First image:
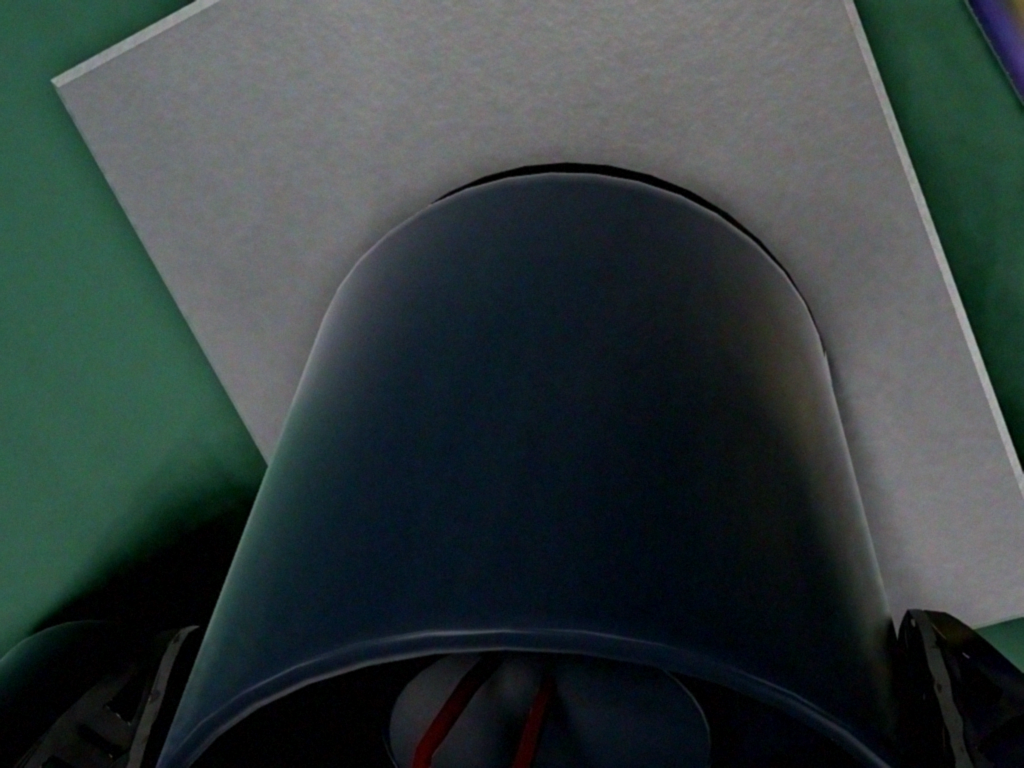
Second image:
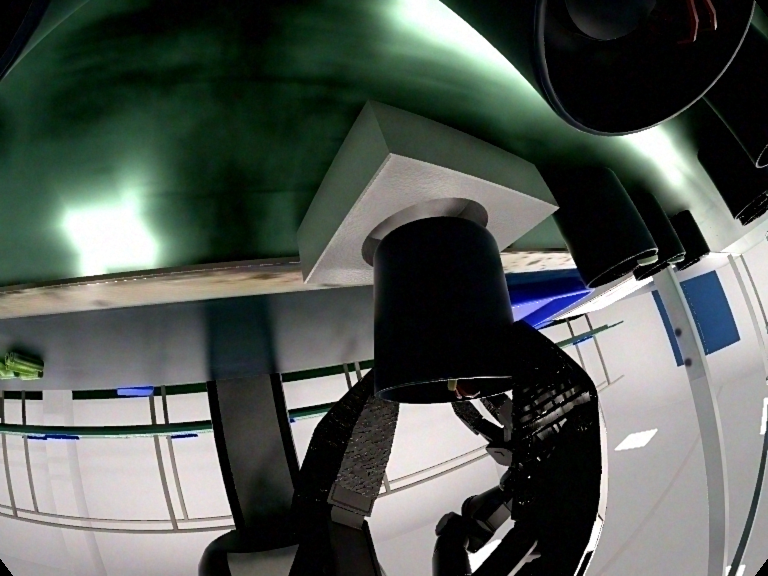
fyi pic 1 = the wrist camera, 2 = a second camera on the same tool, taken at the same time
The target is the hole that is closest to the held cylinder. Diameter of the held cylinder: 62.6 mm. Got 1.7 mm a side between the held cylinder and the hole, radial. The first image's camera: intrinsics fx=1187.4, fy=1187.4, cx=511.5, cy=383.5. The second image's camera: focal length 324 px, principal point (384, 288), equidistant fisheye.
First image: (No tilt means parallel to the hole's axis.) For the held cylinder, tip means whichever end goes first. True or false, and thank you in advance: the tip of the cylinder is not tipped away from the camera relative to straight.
True
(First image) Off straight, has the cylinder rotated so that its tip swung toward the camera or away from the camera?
Toward the camera
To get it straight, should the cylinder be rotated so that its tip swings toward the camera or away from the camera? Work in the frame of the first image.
Away from the camera
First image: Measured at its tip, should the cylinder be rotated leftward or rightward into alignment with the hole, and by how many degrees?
Rightward, 10°
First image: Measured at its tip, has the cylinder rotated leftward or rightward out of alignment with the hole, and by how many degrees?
Leftward, 10°
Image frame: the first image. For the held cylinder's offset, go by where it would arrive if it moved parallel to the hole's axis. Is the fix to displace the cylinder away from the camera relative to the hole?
Yes
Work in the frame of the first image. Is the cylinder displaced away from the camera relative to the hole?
No
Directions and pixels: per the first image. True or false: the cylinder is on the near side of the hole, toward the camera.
True
